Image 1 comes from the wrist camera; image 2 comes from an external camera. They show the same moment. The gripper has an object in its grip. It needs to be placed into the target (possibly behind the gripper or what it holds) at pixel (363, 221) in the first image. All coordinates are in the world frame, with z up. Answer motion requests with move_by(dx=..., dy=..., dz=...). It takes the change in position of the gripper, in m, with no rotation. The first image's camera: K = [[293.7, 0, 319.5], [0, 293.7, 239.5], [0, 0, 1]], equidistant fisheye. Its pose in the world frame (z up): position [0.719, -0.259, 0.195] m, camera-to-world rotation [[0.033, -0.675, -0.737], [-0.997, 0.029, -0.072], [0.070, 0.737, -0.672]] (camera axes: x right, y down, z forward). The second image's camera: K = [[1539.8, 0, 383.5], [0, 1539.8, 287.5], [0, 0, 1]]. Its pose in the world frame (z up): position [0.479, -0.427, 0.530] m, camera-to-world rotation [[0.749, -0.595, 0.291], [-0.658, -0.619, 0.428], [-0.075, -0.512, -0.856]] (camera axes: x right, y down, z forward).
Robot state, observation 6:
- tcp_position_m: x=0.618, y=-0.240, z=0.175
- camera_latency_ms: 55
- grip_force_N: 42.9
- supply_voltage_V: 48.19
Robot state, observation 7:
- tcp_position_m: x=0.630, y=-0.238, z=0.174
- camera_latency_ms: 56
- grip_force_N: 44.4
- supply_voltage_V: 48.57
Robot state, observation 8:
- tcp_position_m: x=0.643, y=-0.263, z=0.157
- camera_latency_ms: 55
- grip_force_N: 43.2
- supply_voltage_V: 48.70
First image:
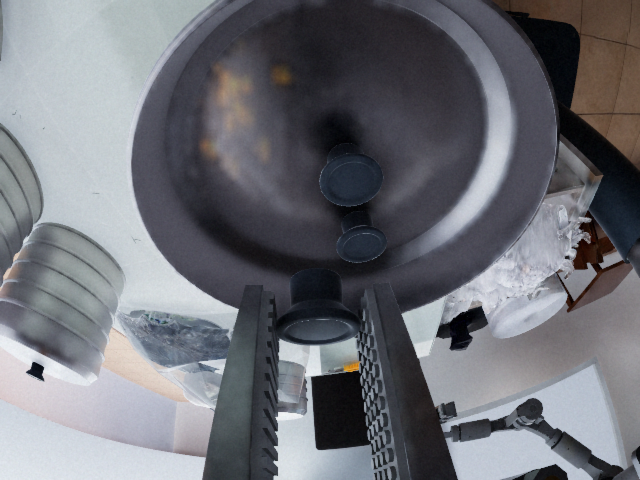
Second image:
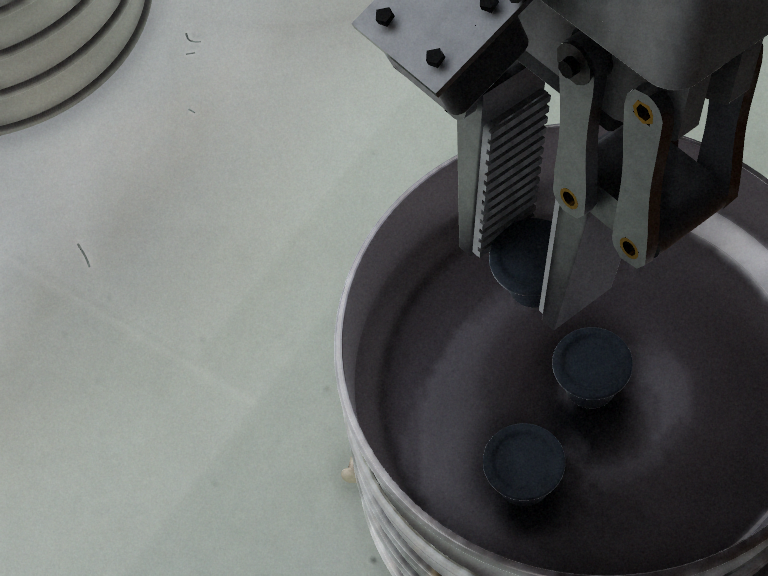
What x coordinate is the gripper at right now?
0.643

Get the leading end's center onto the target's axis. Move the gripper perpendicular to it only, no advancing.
move_by(dx=0.008, dy=-0.017, dz=0.000)

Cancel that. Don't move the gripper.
move_by(dx=0.000, dy=0.000, dz=0.000)
